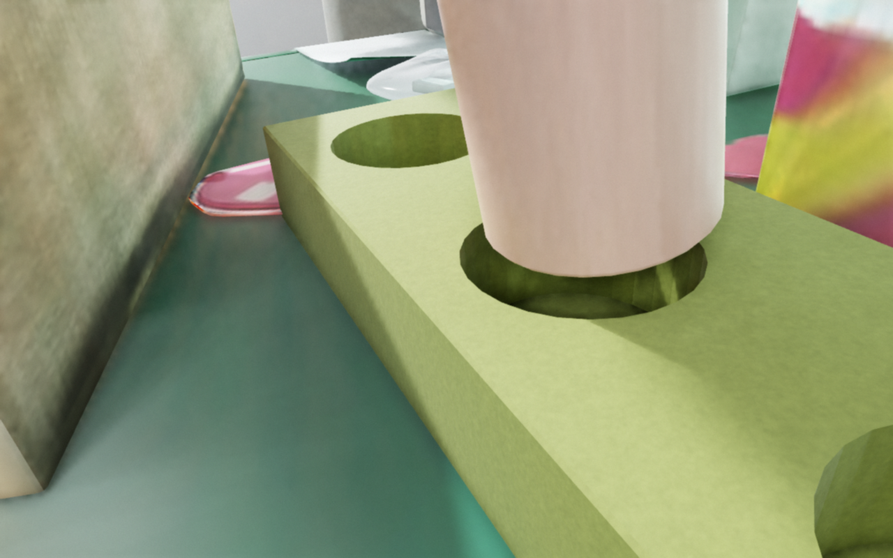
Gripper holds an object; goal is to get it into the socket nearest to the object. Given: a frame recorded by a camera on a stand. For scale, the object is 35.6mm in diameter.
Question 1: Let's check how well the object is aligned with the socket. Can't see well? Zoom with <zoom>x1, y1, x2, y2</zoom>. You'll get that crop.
<zoom>350, 0, 880, 530</zoom>
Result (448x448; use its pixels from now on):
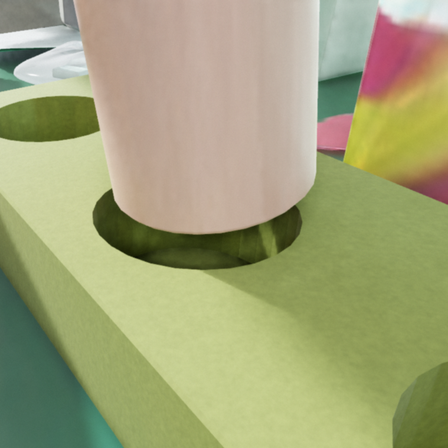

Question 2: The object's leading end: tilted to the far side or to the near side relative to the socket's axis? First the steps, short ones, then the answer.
Leading end at [210, 182]
20 mm back along its center line: [200, 76]
If it were straight, that would be at [217, 73]
The difference has a component of 2.0 px to the near side
At about 1.68 px/mm, that's 2.0 / 1.68 = 1.2 mm
Its back end leans asin(1.2 / 20) = 3° that way, so its leading end points to the far side
Answer: Far side

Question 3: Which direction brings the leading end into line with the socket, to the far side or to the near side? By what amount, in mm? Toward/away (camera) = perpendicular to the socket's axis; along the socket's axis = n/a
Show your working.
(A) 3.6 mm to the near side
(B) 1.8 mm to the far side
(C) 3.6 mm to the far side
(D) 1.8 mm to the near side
Leading end at [210, 182], socket at [193, 211]
Gap along the axis ≈ 5.3 mm
Pushed straight in, it lands at [208, 207]
Its miss has a component of 4.5 px to the far side
Scale that way ≈ 2.55 px/mm
Offset = 4.5 / 2.55 = 1.8 mm
Answer: D

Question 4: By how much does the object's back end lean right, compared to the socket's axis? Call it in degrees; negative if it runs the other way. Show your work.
Leading end at [210, 182]
20 mm back along its center line: [200, 76]
If it were straight, that would be at [217, 73]
The difference has a component of 16.9 px left
At about 6.21 px/mm, that's 16.9 / 6.21 = 2.7 mm
Its back end leans asin(2.7 / 20) = 8° that way, so its leading end points right
Answer: -8

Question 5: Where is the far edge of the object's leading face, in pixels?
[210, 140]

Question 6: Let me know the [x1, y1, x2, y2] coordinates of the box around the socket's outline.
[92, 169, 301, 269]

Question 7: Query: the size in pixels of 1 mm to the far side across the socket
2.6

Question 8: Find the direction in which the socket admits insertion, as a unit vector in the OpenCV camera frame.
[0.06, 0.85, 0.52]

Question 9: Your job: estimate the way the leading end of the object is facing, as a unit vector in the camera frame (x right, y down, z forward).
[0.21, 0.82, 0.53]
